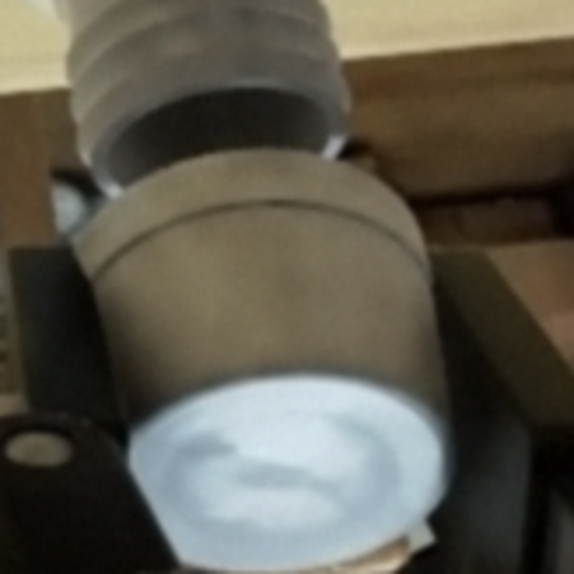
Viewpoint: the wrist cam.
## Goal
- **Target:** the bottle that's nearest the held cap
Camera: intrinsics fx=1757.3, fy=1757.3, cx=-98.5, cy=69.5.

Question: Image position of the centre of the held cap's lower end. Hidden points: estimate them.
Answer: (243, 272)
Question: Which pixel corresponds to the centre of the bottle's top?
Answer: (218, 149)
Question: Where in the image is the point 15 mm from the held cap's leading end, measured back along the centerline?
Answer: (265, 402)
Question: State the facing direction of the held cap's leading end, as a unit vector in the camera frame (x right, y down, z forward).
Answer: [0.01, -0.66, 0.75]
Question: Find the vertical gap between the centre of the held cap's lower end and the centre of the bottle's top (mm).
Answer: 12.9
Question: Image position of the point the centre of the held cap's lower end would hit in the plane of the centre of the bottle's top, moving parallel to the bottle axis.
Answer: (217, 154)
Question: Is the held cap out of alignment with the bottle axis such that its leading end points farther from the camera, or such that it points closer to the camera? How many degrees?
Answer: 15.4° farther
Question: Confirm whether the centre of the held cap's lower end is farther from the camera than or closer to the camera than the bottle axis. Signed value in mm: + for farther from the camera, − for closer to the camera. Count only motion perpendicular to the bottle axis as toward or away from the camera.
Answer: 0.9
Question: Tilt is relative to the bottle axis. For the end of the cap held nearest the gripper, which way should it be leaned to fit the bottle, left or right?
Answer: right
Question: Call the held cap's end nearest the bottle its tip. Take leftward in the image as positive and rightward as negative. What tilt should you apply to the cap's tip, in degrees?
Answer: 1.6°
